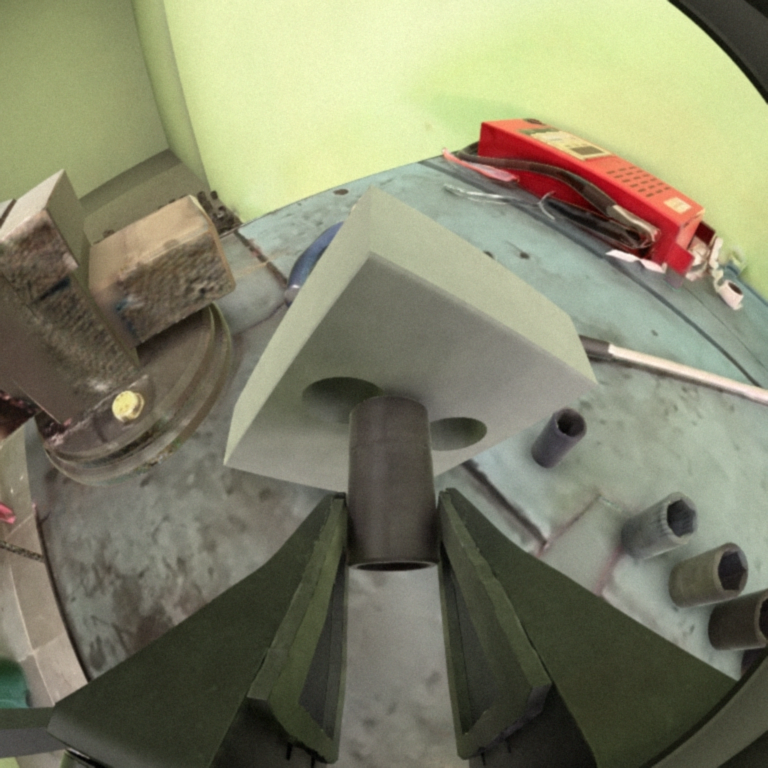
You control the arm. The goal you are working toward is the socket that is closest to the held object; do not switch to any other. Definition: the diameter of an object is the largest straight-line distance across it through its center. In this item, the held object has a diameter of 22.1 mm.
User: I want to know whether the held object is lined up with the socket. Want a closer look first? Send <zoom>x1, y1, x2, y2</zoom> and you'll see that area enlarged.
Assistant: <zoom>230, 340, 530, 640</zoom>
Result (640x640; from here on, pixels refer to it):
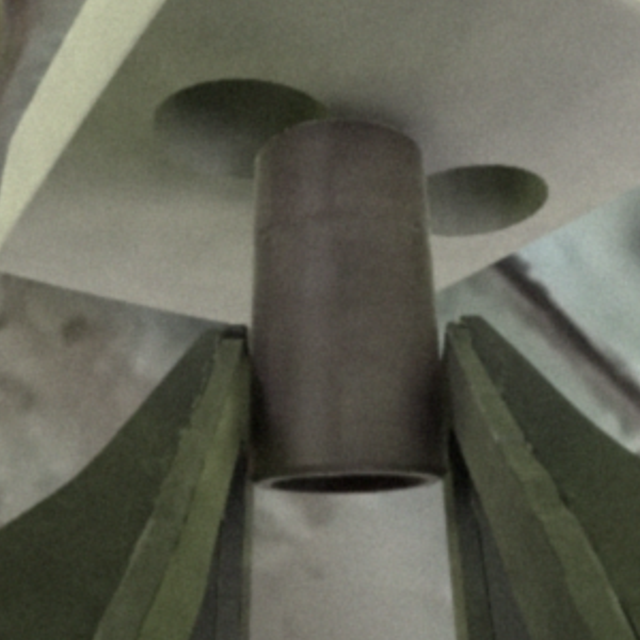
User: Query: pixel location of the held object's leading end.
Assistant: (339, 159)
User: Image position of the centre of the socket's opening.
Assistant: (244, 133)
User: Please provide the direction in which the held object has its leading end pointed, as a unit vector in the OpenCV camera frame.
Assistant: [-0.02, -0.82, 0.58]
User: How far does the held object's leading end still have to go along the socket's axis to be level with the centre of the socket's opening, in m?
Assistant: 0.0012 m
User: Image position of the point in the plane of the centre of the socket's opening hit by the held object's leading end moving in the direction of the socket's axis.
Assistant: (339, 151)
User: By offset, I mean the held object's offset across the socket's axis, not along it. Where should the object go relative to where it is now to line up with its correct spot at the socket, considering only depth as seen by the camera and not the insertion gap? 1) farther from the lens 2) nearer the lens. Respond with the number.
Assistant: 2
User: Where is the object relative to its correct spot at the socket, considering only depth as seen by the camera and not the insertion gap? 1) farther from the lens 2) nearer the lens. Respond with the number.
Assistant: 1
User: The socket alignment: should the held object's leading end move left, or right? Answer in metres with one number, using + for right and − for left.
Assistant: -0.0125
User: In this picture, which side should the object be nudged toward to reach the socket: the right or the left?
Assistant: It should be nudged toward the left.
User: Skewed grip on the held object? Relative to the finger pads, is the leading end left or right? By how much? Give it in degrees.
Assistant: 0°
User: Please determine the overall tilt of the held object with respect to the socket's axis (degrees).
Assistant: 0
